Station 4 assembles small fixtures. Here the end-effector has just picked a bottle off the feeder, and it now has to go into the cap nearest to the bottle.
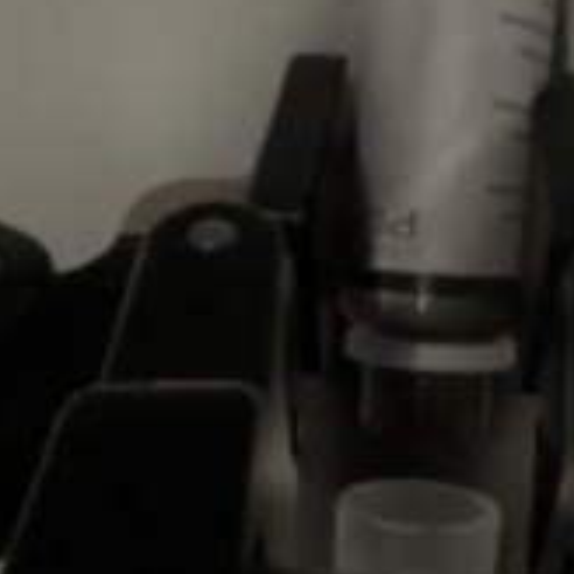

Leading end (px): (423, 424)
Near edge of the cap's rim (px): (416, 527)
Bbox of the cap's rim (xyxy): [352, 483, 485, 527]
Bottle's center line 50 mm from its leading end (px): (453, 26)
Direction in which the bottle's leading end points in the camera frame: [-0.06, 0.98, 0.17]
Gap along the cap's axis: 10.9 mm
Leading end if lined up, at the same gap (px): (424, 424)
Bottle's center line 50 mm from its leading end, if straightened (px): (454, 27)
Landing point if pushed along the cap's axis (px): (417, 503)
